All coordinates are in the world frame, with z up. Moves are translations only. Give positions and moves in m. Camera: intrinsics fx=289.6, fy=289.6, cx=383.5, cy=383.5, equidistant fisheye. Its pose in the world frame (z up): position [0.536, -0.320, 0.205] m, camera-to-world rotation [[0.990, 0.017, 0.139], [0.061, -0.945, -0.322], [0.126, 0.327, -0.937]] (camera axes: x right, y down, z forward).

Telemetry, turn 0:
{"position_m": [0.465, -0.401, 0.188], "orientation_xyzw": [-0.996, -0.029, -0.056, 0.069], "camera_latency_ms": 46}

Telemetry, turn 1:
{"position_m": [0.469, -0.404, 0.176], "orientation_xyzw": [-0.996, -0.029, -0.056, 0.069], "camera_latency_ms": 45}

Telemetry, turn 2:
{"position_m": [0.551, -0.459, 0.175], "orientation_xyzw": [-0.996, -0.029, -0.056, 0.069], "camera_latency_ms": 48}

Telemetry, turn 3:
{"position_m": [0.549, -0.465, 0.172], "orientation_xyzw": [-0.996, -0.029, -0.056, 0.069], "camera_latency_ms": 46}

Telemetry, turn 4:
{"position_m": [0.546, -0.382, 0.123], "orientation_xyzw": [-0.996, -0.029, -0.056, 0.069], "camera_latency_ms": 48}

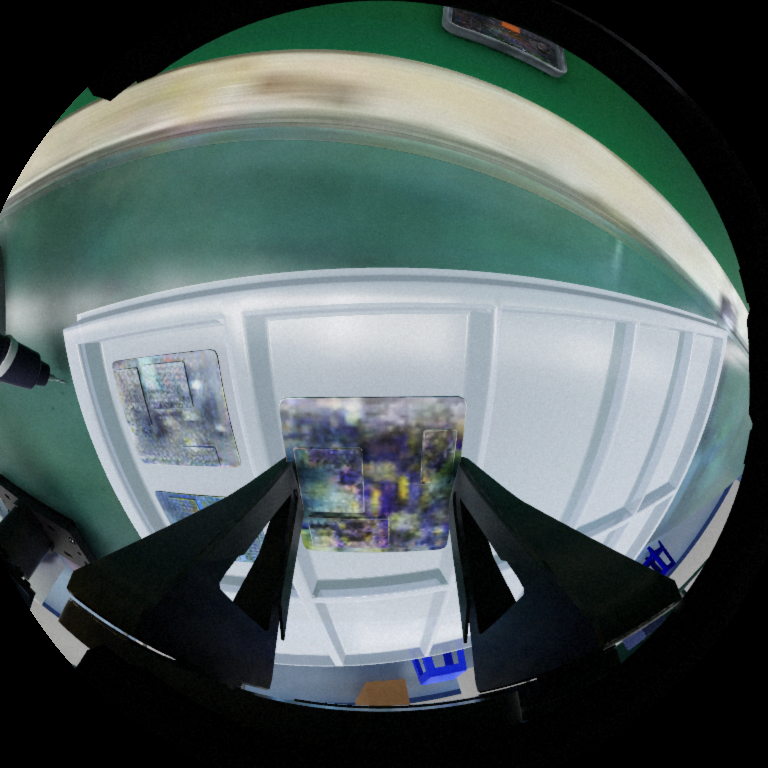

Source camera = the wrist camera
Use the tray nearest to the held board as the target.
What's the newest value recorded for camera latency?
48 ms
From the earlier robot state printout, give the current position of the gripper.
[0.546, -0.382, 0.123]
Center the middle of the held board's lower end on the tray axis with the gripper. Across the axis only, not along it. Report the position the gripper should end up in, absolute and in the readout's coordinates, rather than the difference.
[0.551, -0.410, 0.123]
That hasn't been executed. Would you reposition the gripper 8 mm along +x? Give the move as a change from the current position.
[0.008, 0.000, 0.000]
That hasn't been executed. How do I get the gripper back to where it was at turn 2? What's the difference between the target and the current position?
[0.005, -0.077, 0.052]
